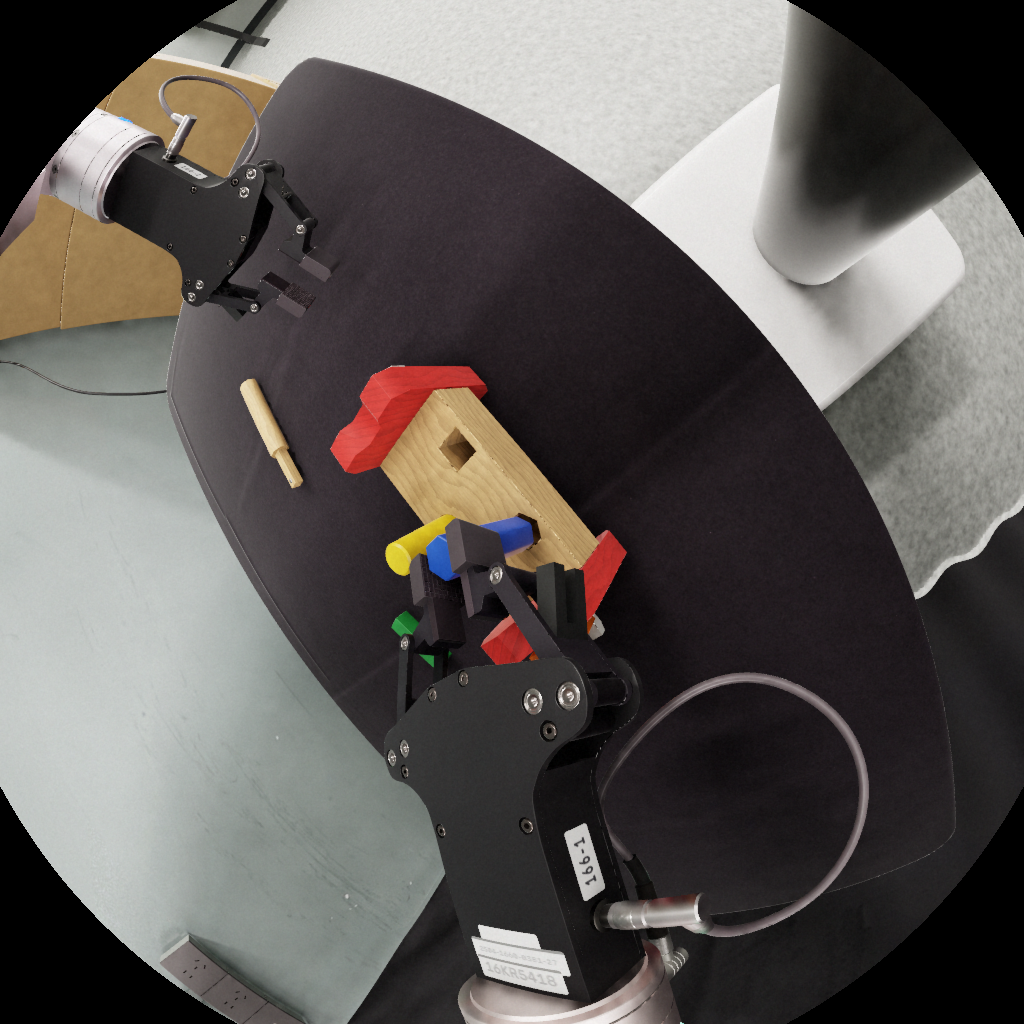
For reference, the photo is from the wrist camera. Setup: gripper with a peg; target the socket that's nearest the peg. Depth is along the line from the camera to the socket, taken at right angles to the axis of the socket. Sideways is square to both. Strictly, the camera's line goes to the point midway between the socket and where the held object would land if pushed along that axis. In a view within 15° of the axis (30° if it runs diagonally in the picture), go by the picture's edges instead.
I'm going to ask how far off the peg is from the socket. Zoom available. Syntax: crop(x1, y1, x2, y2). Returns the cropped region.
crop(470, 490, 570, 590)
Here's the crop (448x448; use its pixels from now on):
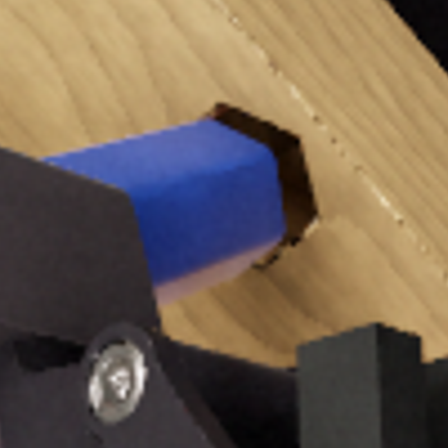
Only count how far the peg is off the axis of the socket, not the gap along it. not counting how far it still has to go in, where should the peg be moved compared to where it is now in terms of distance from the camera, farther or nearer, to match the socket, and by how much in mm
nearer, 1.5 mm
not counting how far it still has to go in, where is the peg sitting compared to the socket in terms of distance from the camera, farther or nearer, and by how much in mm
farther, 1.5 mm
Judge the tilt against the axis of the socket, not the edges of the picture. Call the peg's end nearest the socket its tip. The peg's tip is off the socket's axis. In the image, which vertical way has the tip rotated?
Down
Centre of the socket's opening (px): (242, 185)
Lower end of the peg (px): (221, 197)
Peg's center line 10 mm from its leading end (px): (169, 214)
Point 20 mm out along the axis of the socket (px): (151, 257)
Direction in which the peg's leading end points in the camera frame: [0.52, -0.11, 0.85]
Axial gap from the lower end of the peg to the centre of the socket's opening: 2.2 mm
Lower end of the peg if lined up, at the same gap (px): (232, 193)
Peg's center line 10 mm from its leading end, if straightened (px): (176, 232)
